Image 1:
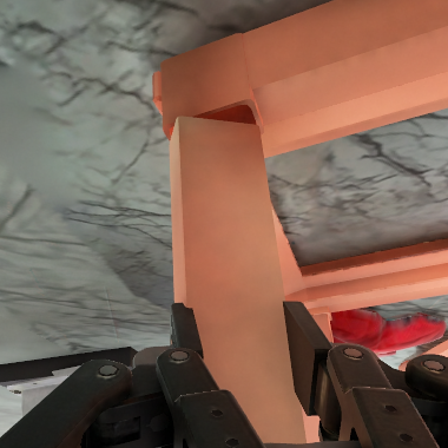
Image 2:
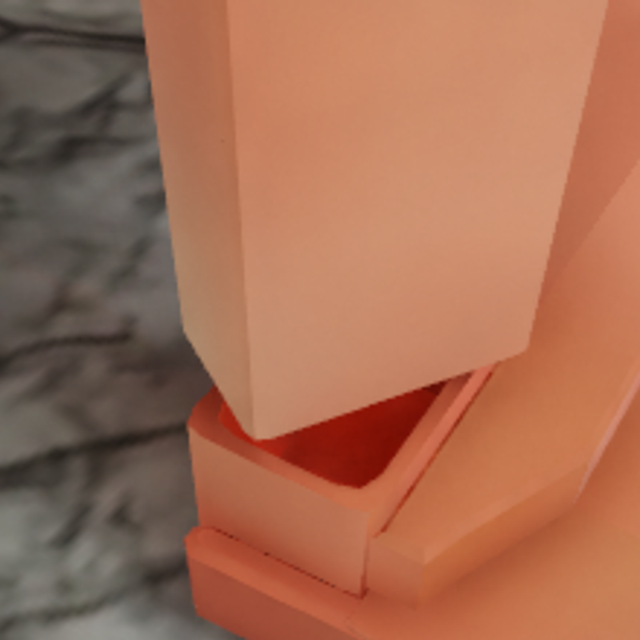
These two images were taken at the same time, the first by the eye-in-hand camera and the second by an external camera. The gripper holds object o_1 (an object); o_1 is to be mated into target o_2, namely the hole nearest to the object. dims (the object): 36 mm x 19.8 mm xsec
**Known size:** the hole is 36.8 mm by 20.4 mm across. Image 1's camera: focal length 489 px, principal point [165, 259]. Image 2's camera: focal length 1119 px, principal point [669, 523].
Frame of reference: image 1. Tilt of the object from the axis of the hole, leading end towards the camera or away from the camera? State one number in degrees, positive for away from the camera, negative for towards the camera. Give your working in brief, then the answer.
Leading end at [213, 136]
50 mm back along its center line: [222, 236]
If it were straight, that would be at [222, 237]
The difference has a component of 1.0 px towards the camera
At about 1.28 px/mm, that's 1.0 / 1.28 = 0.8 mm
Its back end leans asin(0.8 / 50) = 1° that way, so its leading end points away from the camera
So: +1

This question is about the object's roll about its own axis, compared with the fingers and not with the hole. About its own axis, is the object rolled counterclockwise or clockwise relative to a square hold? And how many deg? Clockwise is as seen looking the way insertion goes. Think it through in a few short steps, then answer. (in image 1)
Across its leading end, its midline runs from [172, 132] to [253, 141]
Square in the fingers, that would run from [171, 136] to [254, 136]
So it's rolled about 8° clockwise
So: 8 deg clockwise

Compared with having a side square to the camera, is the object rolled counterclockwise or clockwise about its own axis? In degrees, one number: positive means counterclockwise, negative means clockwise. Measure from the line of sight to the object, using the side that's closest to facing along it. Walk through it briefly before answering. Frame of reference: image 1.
Across its leading end, its midline runs from [172, 132] to [253, 141]
Square to the camera, that would run from [172, 141] to [255, 131]
So it's rolled about 19° clockwise
So: -19

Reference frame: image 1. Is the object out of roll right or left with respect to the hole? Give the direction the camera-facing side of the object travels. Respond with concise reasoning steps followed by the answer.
Across its leading end, its midline runs from [172, 132] to [253, 141]
Matched to the hole, that would run from [174, 148] to [254, 124]
So it's rolled about 33° right
So: right

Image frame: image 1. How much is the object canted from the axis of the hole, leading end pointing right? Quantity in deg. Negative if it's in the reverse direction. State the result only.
0
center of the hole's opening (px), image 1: [213, 130]
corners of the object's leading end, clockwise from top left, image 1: [177, 115], [260, 125], [245, 155], [168, 147]
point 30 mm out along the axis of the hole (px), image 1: [218, 186]
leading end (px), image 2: [362, 334]
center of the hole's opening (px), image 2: [366, 358]
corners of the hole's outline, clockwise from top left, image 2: [367, 235], [505, 303], [365, 501], [201, 422]
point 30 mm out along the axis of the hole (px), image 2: [382, 164]
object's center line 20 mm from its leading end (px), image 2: [369, 205]
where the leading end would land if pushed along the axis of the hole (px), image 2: [360, 356]
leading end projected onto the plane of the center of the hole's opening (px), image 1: [212, 129]
